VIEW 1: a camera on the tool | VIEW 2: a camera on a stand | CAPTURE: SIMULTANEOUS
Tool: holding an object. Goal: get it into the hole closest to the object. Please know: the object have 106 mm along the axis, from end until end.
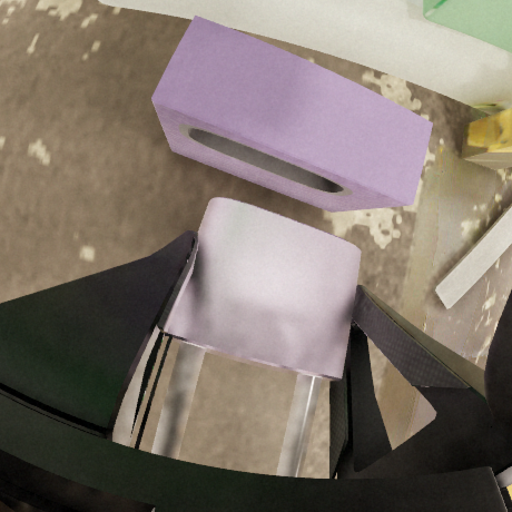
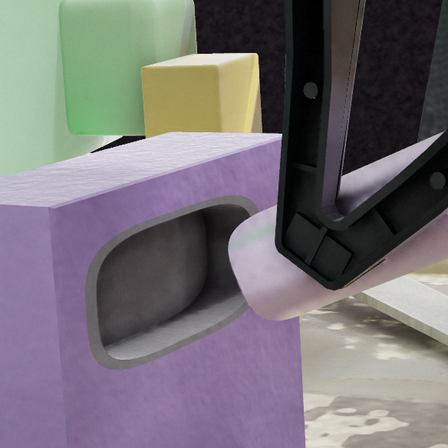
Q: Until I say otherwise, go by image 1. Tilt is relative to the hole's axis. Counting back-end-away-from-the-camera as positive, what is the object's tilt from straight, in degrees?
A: -23 degrees

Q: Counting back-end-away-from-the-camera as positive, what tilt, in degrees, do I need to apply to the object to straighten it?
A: 23 degrees

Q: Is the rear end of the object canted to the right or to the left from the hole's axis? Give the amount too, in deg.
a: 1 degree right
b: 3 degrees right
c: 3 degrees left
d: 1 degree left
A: b

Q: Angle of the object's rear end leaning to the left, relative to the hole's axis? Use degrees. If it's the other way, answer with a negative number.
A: -3
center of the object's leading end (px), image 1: (285,228)
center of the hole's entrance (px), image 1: (265,162)
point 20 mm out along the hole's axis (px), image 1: (245,217)
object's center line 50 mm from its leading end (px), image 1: (249,379)
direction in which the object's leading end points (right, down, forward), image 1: [0.19, -0.82, 0.53]
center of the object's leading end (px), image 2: (302,254)
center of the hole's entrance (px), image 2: (181,278)
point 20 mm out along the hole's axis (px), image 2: (273,285)
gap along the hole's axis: 19 mm
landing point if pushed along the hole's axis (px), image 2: (217,248)
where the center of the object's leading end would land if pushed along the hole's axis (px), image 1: (304,175)

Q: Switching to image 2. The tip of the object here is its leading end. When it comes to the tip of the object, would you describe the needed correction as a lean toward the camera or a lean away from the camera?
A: Toward
